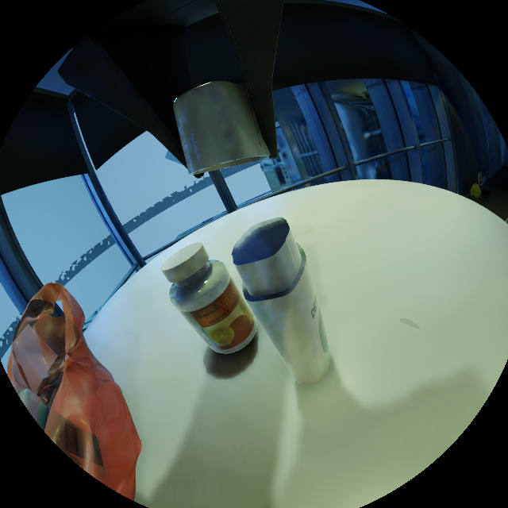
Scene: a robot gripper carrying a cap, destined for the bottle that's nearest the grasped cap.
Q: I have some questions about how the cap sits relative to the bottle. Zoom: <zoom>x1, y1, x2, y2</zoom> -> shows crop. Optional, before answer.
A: <zoom>150, 90, 420, 360</zoom>
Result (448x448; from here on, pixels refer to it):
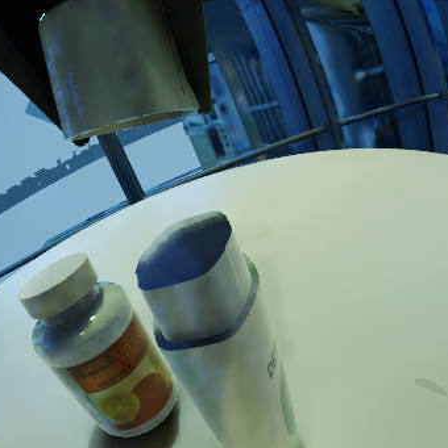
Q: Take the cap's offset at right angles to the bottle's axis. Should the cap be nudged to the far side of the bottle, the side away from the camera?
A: No
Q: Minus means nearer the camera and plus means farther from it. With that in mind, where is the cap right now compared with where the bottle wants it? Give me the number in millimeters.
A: +3 mm
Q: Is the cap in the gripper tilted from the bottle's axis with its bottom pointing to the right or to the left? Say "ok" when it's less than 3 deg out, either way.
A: left
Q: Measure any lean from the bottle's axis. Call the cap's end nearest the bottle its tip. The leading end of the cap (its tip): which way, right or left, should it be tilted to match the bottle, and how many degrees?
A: Right, 10°
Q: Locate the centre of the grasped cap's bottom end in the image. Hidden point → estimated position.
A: [140, 122]
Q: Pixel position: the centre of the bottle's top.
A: [184, 243]
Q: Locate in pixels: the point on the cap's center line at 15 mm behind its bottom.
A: [126, 65]
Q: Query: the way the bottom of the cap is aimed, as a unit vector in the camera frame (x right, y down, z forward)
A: [0.22, 0.88, 0.42]
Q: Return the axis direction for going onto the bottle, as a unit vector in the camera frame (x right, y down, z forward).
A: [0.38, 0.83, 0.42]
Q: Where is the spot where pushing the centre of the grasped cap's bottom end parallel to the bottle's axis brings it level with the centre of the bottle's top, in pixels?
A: [189, 237]
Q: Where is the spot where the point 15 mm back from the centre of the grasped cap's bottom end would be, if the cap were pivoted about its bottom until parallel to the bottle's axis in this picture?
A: [116, 68]
